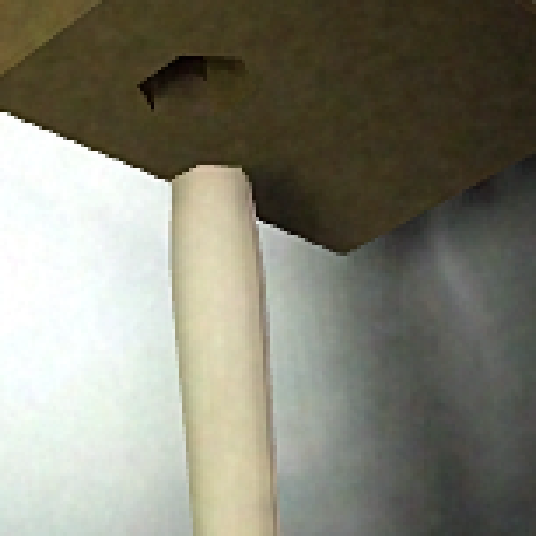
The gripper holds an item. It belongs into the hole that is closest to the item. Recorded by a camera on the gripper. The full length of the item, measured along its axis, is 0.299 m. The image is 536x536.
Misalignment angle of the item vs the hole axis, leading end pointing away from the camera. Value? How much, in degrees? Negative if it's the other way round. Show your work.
If it were straight, the item would be seen about 59° from end-on
It's seen about 63° from end-on
Its rear end leans 63 - 59 = 4° farther from the camera, so its leading end points closer to the camera
Final answer: -4
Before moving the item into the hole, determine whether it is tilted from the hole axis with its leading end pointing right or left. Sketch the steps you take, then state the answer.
Leading end at [209, 167]
20 mm back along its center line: [229, 425]
If it were straight, that would be at [251, 416]
The difference has a component of 23.3 px left
At about 14.52 px/mm, that's 23.3 / 14.52 = 1.6 mm
Its rear end leans asin(1.6 / 20) = 5° that way, so its leading end points right
Final answer: right
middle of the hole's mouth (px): [197, 87]
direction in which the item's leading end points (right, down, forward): [-0.05, -0.95, 0.32]
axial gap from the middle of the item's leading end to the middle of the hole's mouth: 7.1 mm
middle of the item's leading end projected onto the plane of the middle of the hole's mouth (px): [196, 85]
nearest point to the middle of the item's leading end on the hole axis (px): [211, 168]
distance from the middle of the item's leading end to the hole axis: 0.2 mm
